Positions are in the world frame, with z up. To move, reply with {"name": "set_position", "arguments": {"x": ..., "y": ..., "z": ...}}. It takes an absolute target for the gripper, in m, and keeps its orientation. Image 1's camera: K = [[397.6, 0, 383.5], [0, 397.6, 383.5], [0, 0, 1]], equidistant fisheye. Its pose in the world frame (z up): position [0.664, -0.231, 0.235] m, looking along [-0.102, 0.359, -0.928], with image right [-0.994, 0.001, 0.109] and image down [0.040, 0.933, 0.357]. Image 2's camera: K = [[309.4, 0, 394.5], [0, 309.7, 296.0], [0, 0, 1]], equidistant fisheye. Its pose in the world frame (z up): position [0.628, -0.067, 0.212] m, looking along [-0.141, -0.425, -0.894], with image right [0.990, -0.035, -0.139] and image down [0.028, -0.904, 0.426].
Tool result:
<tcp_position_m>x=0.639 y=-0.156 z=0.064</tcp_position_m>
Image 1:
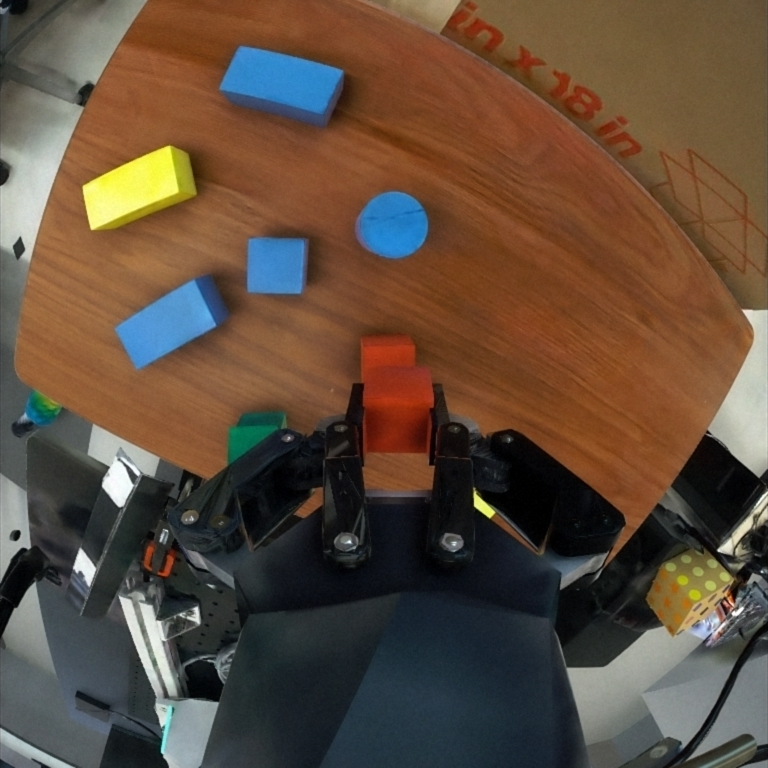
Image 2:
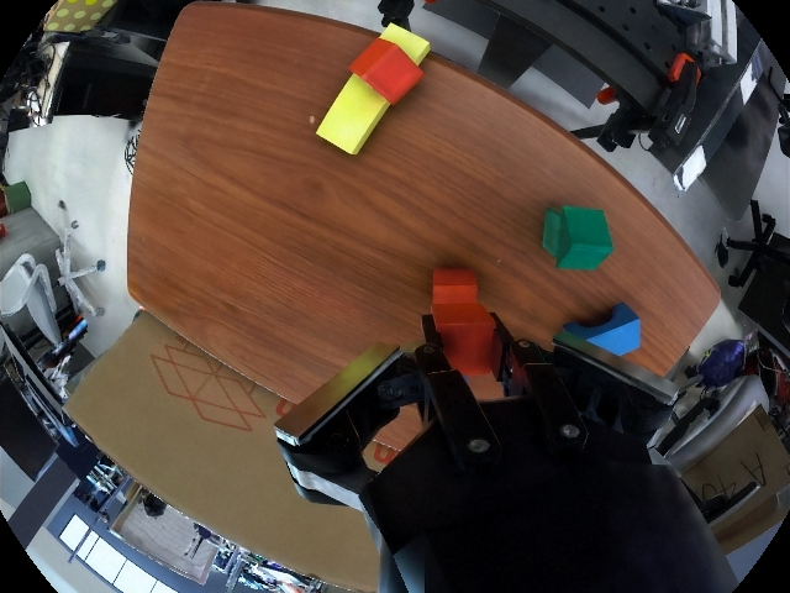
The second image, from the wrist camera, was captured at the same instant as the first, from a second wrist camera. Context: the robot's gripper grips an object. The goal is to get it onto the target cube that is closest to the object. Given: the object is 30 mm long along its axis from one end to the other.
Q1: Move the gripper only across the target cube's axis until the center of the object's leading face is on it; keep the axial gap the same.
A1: {"name": "set_position", "arguments": {"x": 0.639, "y": -0.157, "z": 0.064}}
